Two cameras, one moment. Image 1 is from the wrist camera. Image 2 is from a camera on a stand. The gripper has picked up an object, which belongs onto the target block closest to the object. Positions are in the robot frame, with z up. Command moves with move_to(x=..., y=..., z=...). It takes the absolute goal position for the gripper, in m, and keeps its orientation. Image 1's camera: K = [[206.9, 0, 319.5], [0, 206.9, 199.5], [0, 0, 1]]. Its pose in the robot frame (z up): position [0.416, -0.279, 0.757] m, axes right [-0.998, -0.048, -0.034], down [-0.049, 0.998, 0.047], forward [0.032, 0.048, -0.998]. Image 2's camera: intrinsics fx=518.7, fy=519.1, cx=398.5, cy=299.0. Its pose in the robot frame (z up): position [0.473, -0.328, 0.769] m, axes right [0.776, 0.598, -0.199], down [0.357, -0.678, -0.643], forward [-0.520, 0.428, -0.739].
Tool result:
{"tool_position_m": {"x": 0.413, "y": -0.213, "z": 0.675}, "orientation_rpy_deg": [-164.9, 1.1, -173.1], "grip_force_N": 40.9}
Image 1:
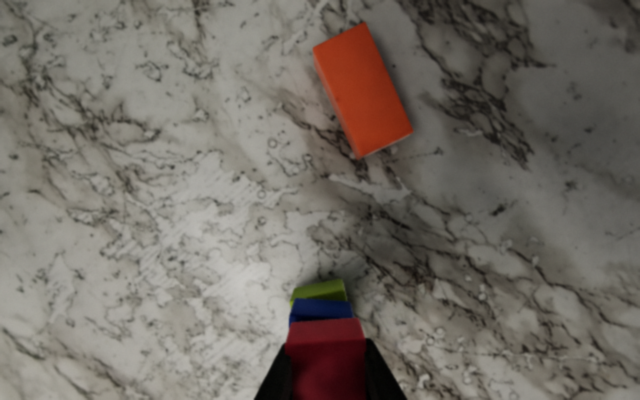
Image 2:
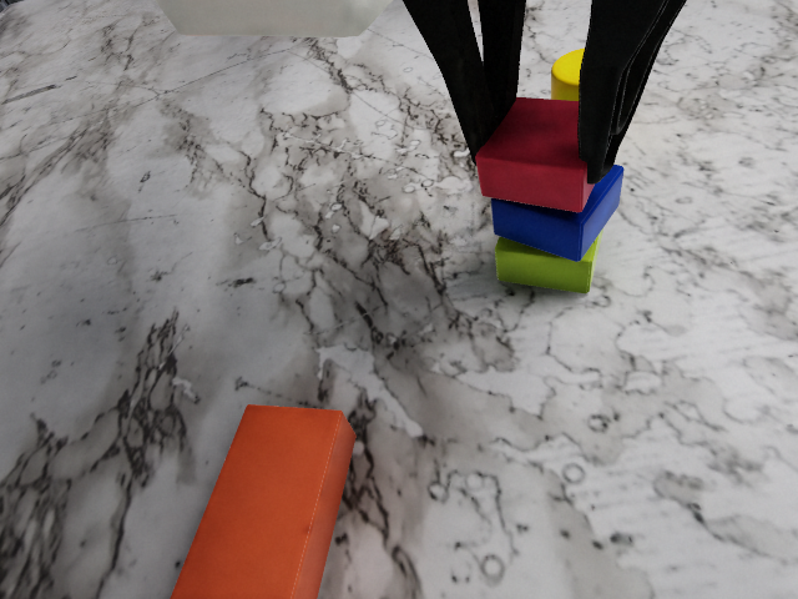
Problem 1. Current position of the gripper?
{"x": 0.413, "y": -0.213, "z": 0.675}
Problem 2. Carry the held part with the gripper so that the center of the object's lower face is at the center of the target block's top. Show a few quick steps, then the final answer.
Now at {"x": 0.413, "y": -0.213, "z": 0.675}
Move by {"x": 0.003, "y": 0.000, "z": -0.003}
x: 0.413 + 0.003 = 0.416
y: -0.213 + 0.000 = -0.213
z: 0.675 - 0.003 = 0.672
So: move_to(x=0.416, y=-0.213, z=0.672)
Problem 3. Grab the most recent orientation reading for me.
[-164.9, 1.1, -173.1]
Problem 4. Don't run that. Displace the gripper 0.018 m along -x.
move_to(x=0.395, y=-0.213, z=0.675)
